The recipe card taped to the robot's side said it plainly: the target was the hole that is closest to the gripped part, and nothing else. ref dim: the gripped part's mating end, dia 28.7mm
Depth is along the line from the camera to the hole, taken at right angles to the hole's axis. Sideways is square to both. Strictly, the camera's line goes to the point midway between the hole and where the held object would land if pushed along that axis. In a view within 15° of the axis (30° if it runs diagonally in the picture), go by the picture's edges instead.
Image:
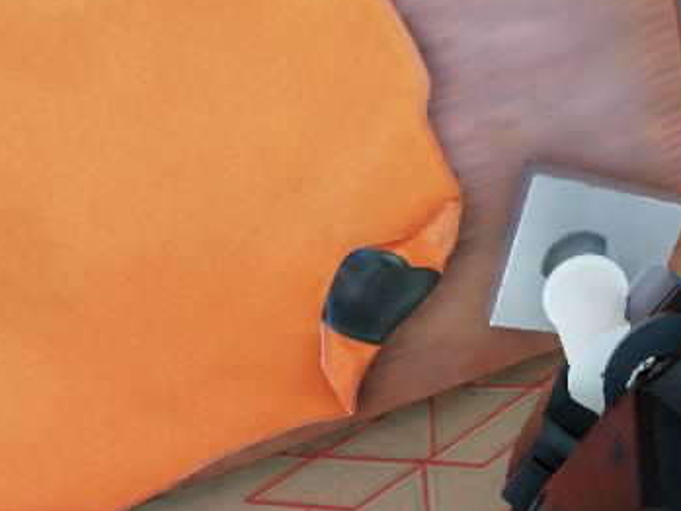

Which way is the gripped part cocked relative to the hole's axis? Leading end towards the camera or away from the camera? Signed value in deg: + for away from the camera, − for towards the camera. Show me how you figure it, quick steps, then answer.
Leading end at (585, 293)
30 mm back along its center line: (607, 338)
If it were straight, that would be at (613, 347)
The difference has a component of 10.0 px towards the camera
At about 2.63 px/mm, that's 10.0 / 2.63 = 3.8 mm
Its tail end leans asin(3.8 / 30) = 7° that way, so its leading end points away from the camera
=> +7
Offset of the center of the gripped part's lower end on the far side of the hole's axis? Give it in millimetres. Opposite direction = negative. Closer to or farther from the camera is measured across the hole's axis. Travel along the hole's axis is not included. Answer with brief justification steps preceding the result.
Leading end at (585, 293), hole at (579, 266)
Gap along the axis ≈ 27.3 mm
Pushed straight in, it lands at (564, 255)
Its miss has a component of 16.2 px towards the camera
Scale that way ≈ 2.24 px/mm
Offset = 16.2 / 2.24 = 7.2 mm
=> -7.2
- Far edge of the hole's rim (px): (594, 293)
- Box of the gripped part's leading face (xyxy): [542, 253, 626, 331]
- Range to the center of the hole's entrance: 21.3 cm
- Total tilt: 7 deg
